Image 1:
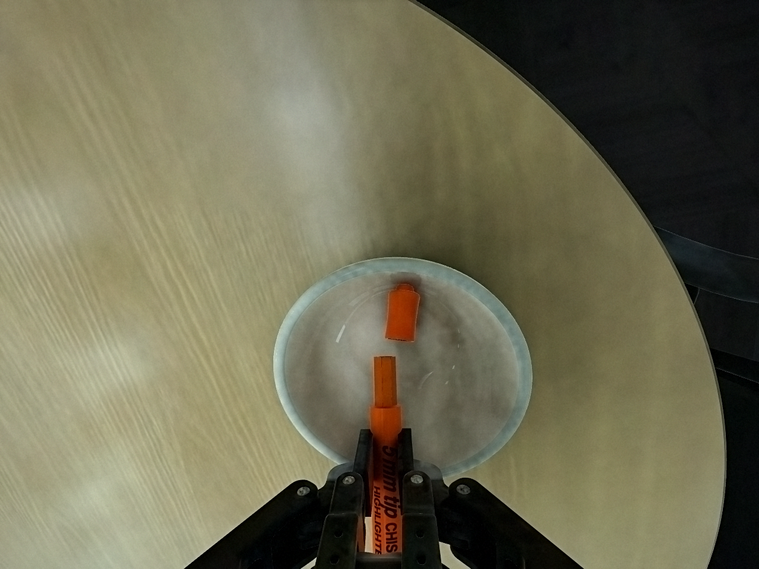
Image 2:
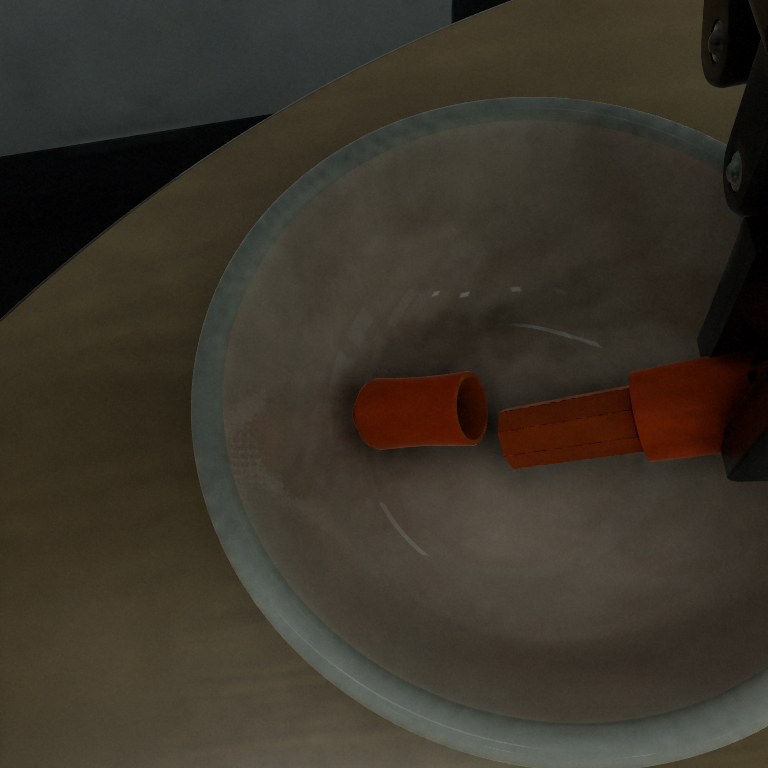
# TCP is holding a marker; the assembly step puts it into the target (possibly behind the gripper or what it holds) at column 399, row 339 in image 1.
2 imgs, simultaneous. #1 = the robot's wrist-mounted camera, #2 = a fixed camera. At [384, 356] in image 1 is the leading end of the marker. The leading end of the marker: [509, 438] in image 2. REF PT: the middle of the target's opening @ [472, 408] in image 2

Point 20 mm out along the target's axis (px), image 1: [395, 375]
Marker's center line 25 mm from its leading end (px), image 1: [385, 401]
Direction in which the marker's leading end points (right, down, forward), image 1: [-0.03, -0.98, 0.19]
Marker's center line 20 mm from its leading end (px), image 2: [604, 422]
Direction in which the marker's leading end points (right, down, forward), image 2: [-0.83, 0.20, 0.51]
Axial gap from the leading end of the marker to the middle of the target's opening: 10.5 mm
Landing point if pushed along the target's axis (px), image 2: [466, 439]
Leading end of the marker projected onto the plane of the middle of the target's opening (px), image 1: [386, 338]
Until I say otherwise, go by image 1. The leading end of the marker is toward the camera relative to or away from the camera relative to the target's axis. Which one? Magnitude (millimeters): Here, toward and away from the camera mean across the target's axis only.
Toward, 0.4 mm
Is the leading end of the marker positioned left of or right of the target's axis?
Left
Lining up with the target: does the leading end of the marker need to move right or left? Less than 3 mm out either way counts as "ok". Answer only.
Right
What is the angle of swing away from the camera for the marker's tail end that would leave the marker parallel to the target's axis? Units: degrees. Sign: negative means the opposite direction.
-0.6
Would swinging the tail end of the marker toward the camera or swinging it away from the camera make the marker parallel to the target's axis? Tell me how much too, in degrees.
Toward, 0.6°
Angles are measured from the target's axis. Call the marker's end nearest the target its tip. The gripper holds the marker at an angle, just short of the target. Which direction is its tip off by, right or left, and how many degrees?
Left, 8.3 degrees
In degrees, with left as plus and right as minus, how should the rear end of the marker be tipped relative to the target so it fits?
+8.3°
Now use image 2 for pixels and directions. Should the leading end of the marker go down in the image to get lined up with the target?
No
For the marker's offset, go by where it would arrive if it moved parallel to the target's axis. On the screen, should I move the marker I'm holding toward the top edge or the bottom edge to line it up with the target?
top
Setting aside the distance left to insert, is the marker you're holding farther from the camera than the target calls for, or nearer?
Nearer
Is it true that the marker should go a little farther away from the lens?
Yes
